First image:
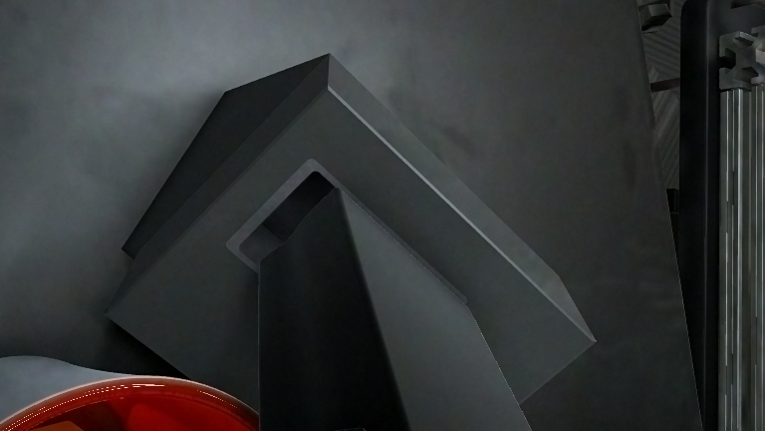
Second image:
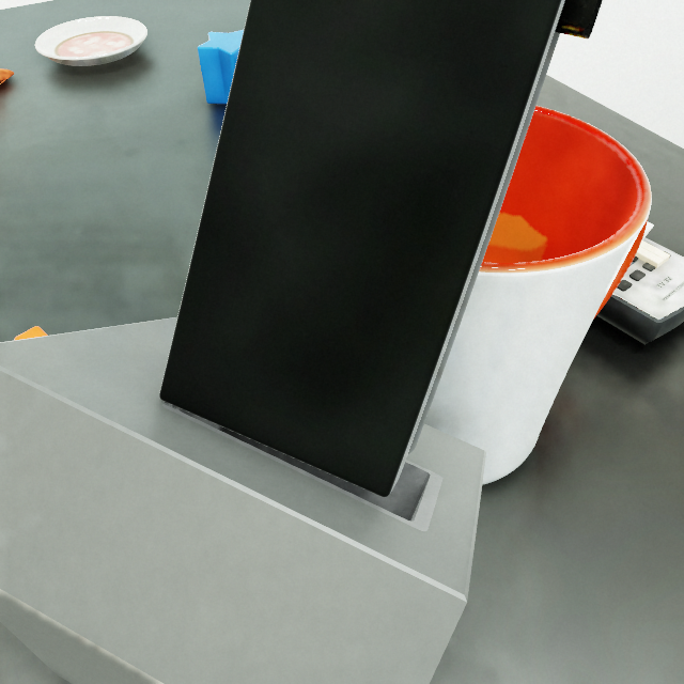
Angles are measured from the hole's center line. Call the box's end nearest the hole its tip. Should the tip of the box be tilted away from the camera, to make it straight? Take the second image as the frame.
No

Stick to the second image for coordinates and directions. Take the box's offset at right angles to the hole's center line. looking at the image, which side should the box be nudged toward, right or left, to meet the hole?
right

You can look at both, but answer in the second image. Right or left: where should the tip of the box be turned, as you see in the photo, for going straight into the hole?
left

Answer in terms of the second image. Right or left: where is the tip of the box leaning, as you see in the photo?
right
